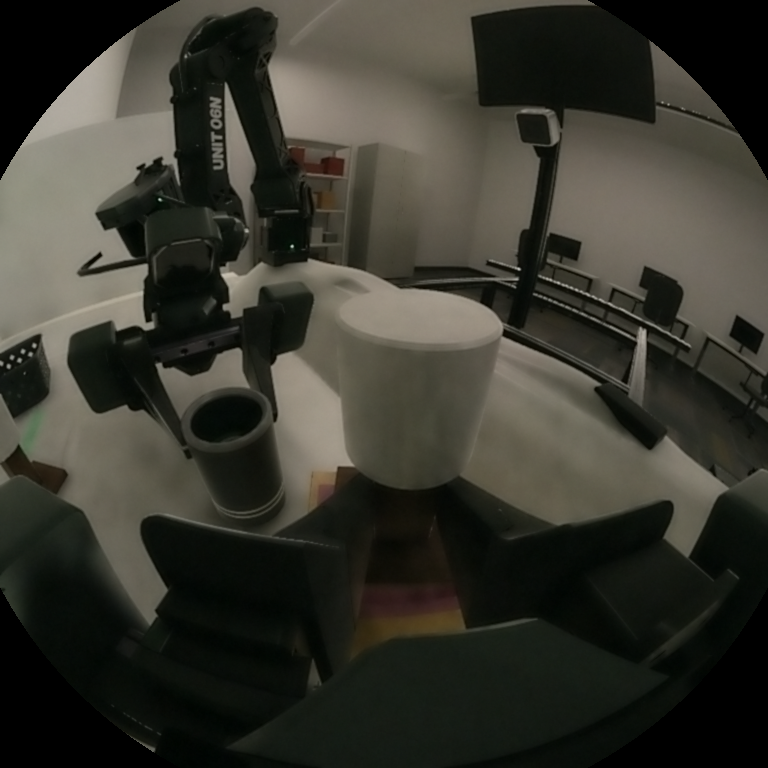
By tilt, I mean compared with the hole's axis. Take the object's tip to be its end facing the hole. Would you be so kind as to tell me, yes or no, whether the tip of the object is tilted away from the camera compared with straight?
Yes

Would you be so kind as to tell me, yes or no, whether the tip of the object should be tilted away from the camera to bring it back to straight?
No

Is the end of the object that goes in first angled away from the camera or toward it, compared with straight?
away

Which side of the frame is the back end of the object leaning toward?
Left

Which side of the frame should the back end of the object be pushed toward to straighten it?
Right

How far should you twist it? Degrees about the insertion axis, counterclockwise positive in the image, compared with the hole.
+5

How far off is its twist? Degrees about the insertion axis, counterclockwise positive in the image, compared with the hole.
-5

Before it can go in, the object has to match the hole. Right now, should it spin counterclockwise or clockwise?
counterclockwise

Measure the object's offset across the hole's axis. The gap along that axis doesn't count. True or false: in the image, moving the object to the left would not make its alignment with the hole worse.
True
